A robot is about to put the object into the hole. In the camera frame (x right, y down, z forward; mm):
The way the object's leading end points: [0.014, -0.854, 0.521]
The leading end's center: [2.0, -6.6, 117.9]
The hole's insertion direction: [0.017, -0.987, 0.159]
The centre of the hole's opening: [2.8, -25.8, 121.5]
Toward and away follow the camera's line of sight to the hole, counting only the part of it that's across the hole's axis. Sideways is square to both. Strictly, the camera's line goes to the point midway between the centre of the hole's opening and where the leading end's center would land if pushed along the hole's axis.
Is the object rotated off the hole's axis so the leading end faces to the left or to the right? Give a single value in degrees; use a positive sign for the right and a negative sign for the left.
0
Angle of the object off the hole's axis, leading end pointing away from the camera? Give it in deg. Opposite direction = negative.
22
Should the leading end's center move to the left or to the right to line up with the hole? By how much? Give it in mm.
0.4 mm right
